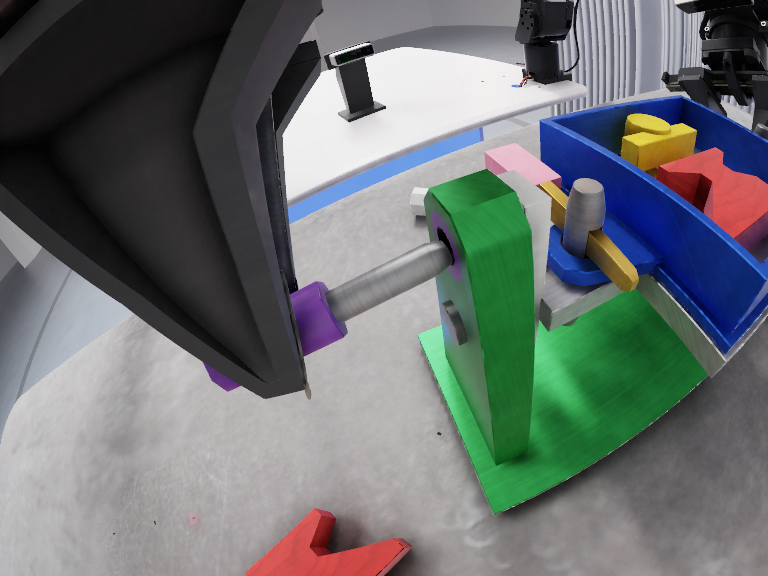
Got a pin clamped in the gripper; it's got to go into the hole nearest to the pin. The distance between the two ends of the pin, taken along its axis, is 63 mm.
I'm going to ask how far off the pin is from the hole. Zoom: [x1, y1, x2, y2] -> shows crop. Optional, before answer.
[320, 190, 530, 400]
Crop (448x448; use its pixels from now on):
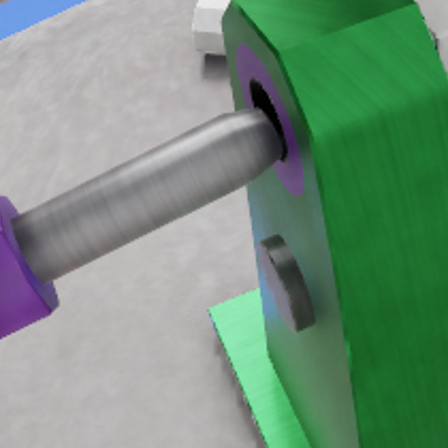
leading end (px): (271, 131)
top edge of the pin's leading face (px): (257, 103)
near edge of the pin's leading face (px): (276, 129)
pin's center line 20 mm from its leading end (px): (103, 214)
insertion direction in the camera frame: [0.92, -0.38, 0.01]
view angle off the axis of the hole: 77°
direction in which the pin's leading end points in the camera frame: [0.90, -0.44, -0.03]
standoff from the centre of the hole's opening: 0.8 mm
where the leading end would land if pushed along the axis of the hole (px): (277, 128)
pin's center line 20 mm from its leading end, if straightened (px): (98, 203)

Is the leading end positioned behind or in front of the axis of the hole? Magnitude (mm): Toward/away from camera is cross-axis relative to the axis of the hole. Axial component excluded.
2.3 mm in front

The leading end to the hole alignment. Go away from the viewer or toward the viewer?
away

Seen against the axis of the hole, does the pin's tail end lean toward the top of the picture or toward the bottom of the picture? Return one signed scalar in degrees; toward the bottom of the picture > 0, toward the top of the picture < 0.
+4

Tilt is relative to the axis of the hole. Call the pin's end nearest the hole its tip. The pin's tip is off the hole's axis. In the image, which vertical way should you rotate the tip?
Down
